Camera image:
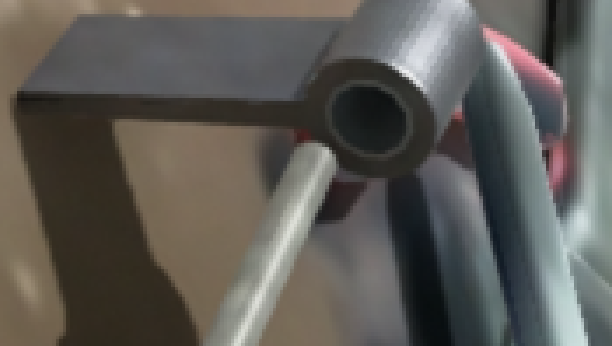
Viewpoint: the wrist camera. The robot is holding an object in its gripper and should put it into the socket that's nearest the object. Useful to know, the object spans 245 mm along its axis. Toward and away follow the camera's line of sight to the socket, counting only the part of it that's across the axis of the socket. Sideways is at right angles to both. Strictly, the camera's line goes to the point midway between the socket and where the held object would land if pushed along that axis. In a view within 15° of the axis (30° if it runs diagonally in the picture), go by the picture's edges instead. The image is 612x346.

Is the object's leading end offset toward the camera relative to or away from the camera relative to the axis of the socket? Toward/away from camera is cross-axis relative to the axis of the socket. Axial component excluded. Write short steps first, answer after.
Leading end at (314, 161), socket at (369, 119)
Gap along the axis ≈ 8.5 mm
Pushed straight in, it lands at (338, 123)
Its miss has a component of 18.9 px away from the camera
Scale that way ≈ 7.25 px/mm
Offset = 18.9 / 7.25 = 2.6 mm
Final answer: Away

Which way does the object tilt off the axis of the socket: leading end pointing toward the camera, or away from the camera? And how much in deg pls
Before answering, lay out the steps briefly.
If it were straight, the object would be seen about 37° from end-on
It's seen about 37° from end-on
Its back end leans 37 - 37 = 0°
Final answer: 0 deg

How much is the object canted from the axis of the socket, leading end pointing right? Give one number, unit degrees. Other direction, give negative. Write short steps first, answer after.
Leading end at (314, 161)
30 mm back along its center line: (239, 323)
If it were straight, that would be at (220, 313)
The difference has a component of 21.3 px right
At about 9.85 px/mm, that's 21.3 / 9.85 = 2.2 mm
Its back end leans asin(2.2 / 30) = 4° that way, so its leading end points left
Final answer: -4

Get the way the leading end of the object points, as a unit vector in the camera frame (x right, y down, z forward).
[0.27, -0.57, 0.78]

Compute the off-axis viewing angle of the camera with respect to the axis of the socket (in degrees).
36 deg

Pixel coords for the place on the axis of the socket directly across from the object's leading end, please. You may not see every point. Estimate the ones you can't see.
(345, 158)
